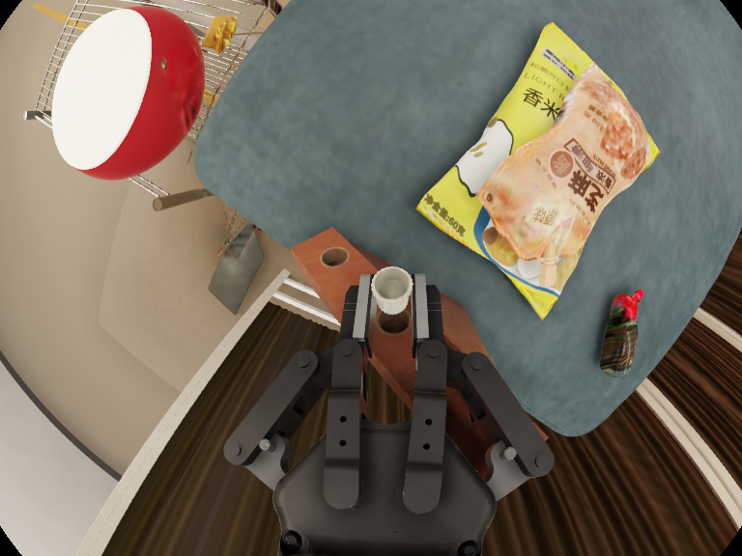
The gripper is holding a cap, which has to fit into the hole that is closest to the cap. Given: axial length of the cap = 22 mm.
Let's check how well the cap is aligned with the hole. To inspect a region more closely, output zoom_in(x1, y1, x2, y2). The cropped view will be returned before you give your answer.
zoom_in(330, 240, 450, 360)
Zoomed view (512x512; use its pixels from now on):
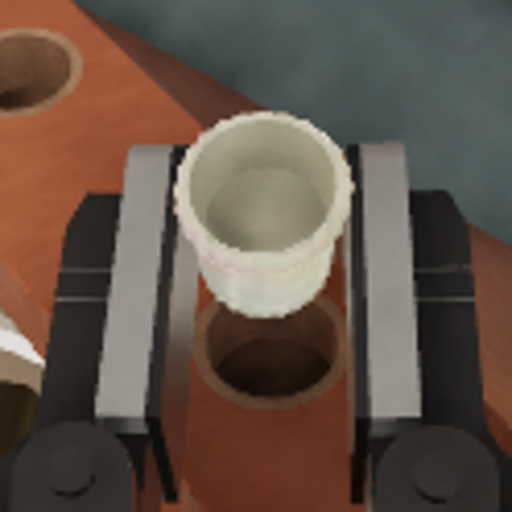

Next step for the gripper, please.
Swing the cap's rear end 13° further from the camera, pivoting on its leading end. Then guide it straight in.

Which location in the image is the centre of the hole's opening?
[271, 342]

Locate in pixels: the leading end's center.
[265, 262]

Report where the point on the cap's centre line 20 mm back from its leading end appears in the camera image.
[257, 189]

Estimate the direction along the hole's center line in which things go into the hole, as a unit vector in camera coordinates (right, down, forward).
[0.09, 0.66, 0.74]

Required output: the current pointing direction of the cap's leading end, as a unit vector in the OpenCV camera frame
[0.10, 0.48, 0.87]

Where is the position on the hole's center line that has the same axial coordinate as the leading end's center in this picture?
[266, 264]

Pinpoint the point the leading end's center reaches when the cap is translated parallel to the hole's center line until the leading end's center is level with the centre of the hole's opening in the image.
[270, 340]
